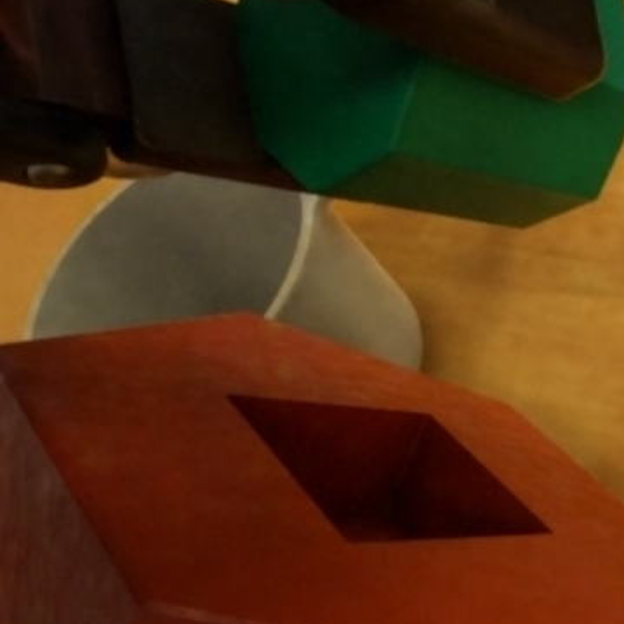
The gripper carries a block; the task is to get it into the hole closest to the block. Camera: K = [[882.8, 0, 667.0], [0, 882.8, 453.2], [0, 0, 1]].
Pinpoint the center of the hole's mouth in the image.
(396, 466)
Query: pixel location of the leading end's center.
(400, 188)
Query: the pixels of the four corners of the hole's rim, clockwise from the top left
(223, 393), (429, 413), (554, 533), (348, 543)
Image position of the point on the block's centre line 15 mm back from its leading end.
(436, 88)
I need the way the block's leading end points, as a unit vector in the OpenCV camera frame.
[-0.45, 0.80, 0.40]
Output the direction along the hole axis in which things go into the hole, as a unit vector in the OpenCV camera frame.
[-0.46, 0.84, 0.29]
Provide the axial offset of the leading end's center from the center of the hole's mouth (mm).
39 mm
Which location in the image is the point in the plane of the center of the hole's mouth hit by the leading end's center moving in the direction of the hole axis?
(307, 421)
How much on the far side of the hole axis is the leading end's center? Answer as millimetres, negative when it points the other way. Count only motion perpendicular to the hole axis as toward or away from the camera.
4
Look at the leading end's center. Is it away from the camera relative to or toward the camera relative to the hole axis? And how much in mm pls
away, 4 mm
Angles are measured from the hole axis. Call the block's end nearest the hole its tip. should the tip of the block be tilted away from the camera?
no
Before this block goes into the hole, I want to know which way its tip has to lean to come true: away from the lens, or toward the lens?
Toward the lens
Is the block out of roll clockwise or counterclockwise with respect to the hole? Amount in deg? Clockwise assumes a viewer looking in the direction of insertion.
counterclockwise, 5 degrees
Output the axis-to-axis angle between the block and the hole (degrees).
7 degrees
